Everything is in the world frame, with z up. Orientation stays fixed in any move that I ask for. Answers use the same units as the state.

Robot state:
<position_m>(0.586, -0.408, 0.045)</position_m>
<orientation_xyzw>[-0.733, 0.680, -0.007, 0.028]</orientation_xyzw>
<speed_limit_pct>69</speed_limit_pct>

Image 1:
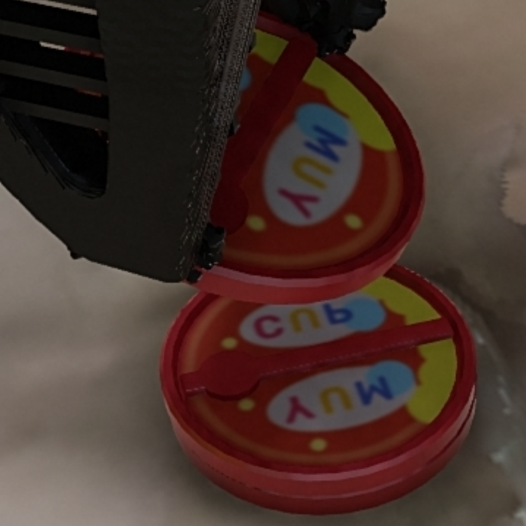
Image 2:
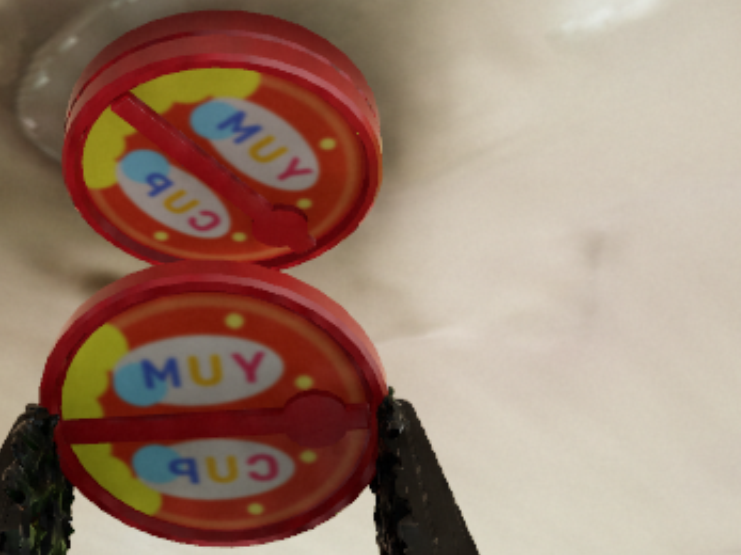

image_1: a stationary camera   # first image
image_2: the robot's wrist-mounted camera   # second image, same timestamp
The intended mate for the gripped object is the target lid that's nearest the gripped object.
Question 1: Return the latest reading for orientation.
[-0.733, 0.680, -0.007, 0.028]

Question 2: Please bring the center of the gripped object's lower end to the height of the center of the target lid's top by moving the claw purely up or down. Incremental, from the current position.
(0.000, 0.000, -0.035)
